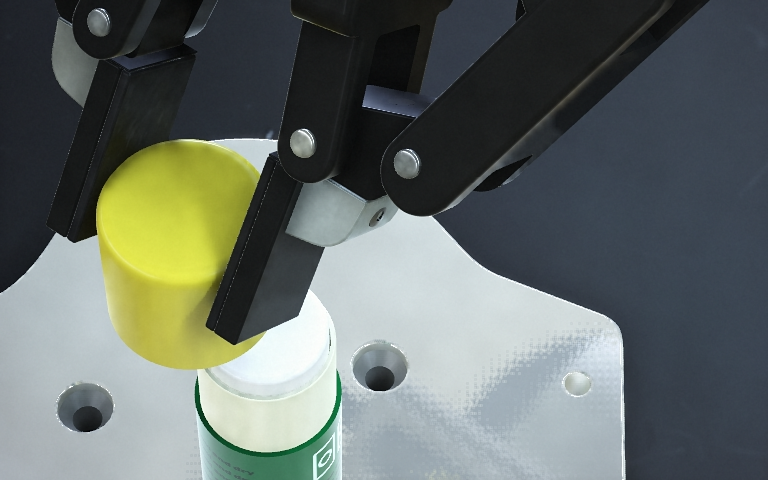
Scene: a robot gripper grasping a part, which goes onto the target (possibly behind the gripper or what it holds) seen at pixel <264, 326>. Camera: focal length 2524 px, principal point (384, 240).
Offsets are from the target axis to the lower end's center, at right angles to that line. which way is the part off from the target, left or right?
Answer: left
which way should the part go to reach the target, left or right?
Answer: right
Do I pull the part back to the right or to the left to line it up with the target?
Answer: right
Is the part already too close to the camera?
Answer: Yes
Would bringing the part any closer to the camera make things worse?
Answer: Yes
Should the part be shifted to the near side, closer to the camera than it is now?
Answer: No
